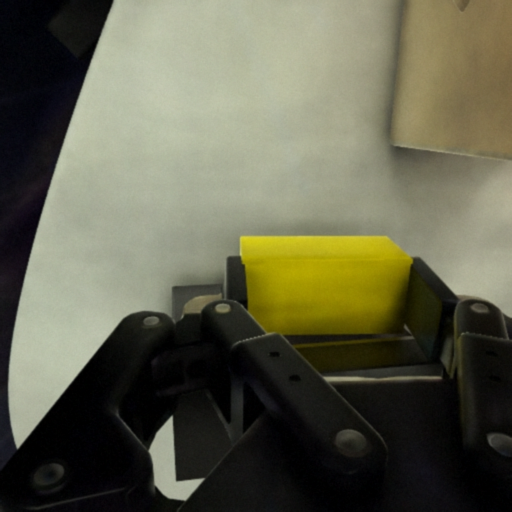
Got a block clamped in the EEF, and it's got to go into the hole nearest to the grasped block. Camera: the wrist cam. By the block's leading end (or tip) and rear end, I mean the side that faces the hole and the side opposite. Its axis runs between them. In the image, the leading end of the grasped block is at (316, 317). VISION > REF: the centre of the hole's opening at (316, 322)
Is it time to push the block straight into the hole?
No. Roll the block 7° anticlockwise, as seen from its rear end. Then push it straight in.
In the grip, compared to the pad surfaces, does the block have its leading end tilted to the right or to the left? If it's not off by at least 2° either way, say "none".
none
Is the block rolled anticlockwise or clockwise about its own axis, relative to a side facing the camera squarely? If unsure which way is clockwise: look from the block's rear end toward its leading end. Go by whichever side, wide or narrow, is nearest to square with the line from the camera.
anticlockwise
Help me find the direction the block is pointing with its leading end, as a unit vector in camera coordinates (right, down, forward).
[-0.01, 0.95, 0.32]
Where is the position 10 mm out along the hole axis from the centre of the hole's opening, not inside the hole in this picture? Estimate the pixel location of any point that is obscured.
(317, 298)
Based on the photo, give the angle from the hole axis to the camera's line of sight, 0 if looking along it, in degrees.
65
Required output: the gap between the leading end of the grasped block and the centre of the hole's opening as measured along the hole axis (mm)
2
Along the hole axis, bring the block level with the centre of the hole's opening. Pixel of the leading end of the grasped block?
(316, 322)
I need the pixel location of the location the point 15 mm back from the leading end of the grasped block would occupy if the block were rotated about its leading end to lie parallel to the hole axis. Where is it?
(318, 281)
